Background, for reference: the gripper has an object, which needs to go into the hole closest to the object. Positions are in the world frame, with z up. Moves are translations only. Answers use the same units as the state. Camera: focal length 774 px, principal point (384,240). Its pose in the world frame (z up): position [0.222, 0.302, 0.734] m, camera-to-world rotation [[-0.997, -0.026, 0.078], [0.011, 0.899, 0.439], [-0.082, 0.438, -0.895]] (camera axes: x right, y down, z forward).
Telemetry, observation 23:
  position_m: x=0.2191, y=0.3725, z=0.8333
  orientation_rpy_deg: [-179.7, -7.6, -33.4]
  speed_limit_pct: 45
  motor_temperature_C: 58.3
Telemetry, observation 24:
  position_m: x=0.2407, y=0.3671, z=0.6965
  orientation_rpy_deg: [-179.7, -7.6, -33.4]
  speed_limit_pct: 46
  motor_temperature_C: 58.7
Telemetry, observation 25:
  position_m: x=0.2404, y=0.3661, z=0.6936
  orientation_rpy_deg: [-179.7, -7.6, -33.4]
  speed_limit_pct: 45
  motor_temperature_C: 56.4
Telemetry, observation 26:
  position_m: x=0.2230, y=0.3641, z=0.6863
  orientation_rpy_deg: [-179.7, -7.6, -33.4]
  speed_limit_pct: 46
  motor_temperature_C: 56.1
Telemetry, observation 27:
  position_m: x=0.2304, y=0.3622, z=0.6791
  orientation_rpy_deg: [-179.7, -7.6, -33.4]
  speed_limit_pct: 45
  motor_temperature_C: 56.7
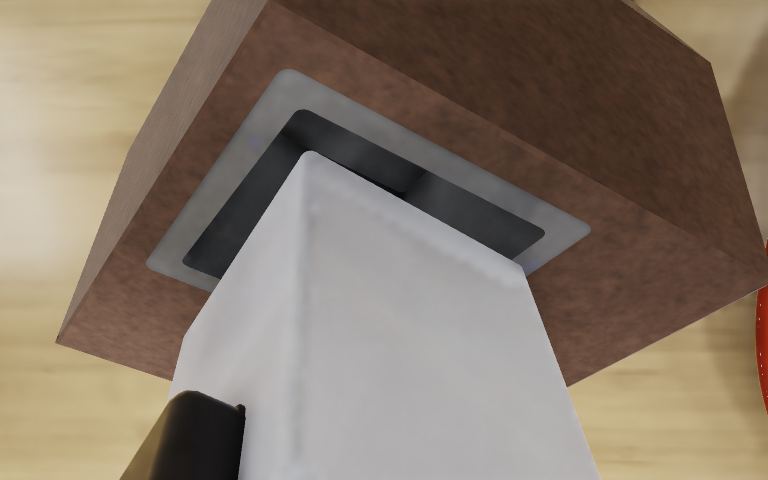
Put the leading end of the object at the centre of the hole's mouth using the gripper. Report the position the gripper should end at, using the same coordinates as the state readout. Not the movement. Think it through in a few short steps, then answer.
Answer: Now at x=0.2304, y=0.3622, z=0.6791
Move by x=0.0002, y=-0.0043, z=-0.0077
x: 0.2304 + 0.0002 = 0.2306
y: 0.3622 - 0.0043 = 0.3579
z: 0.6791 - 0.0077 = 0.6714
Answer: x=0.2306, y=0.3579, z=0.6714

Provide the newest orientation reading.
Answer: [-179.7, -7.6, -33.4]

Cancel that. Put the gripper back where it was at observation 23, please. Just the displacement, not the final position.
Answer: x=-0.0113, y=0.0103, z=0.1542

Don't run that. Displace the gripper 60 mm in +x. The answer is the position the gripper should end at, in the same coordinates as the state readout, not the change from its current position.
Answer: x=0.2904, y=0.3622, z=0.6791
